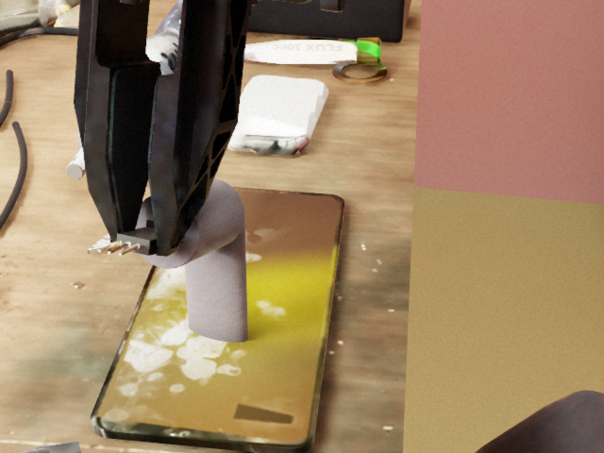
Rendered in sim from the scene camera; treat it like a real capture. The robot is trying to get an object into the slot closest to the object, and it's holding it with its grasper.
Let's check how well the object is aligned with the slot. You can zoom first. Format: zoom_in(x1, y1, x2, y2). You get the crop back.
zoom_in(90, 170, 210, 290)
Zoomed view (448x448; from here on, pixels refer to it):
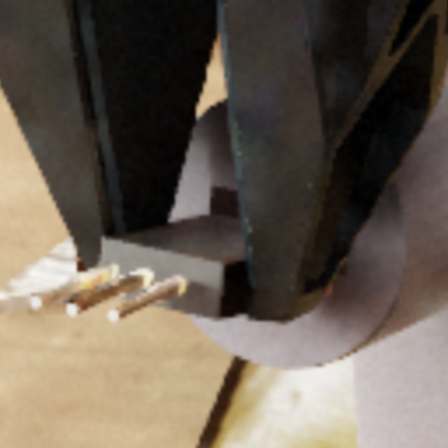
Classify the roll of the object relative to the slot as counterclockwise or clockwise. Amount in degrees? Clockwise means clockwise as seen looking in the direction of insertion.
1° counterclockwise
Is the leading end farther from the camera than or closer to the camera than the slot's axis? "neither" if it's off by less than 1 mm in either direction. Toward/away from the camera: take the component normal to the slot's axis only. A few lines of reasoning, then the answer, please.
Leading end at [271, 253], slot at [278, 231]
Gap along the axis ≈ 1.2 mm
Pushed straight in, it lands at [278, 250]
Its miss has a component of 7.8 px farther from the camera
Scale that way ≈ 10.97 px/mm
Offset = 7.8 / 10.97 = 0.7 mm
=> neither
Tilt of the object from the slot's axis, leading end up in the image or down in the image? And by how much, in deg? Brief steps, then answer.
Leading end at [271, 253]
30 mm back along its center line: [81, 302]
If it were straight, that would be at [88, 328]
The difference has a component of 25.9 px up in the image
At about 13.74 px/mm, that's 25.9 / 13.74 = 1.9 mm
Its rear end leans asin(1.9 / 30) = 4° that way, so its leading end points down in the image
=> 4° down
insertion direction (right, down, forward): [0.32, -0.17, 0.93]
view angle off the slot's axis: 28°
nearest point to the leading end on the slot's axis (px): [272, 233]
